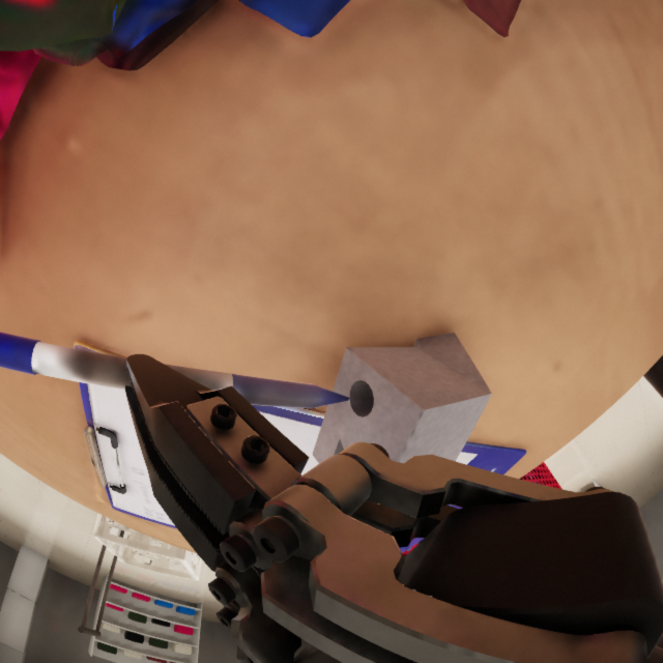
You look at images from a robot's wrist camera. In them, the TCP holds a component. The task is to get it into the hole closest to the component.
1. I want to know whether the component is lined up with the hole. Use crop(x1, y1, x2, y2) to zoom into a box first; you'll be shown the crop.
crop(270, 330, 400, 460)
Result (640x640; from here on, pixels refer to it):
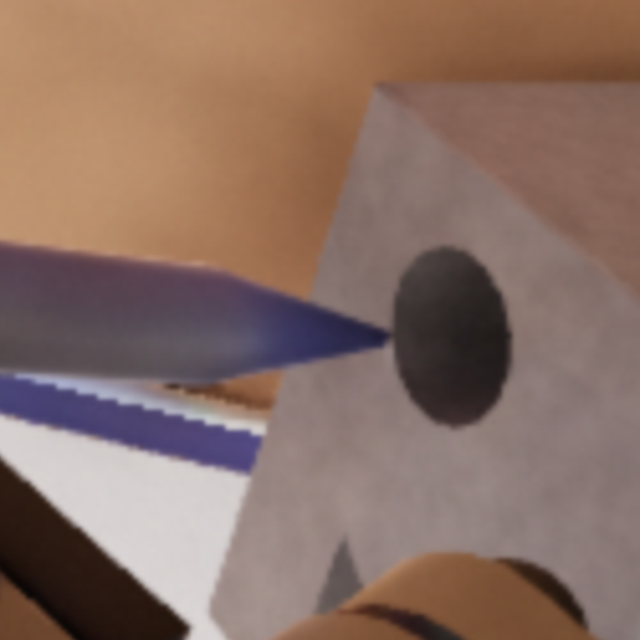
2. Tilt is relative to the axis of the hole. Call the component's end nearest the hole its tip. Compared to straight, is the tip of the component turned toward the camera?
Yes
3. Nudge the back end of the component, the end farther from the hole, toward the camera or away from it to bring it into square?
Toward the camera
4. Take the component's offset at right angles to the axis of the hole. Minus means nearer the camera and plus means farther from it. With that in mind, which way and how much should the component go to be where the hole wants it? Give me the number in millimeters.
-6.8 mm
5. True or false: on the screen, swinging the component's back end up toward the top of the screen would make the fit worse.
True
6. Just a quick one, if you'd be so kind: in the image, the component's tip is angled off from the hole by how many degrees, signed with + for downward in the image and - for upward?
+9°
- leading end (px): [383, 338]
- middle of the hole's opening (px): [448, 337]
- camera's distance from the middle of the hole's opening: 12.7 cm
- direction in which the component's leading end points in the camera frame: [0.86, 0.16, 0.49]
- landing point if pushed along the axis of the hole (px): [393, 336]
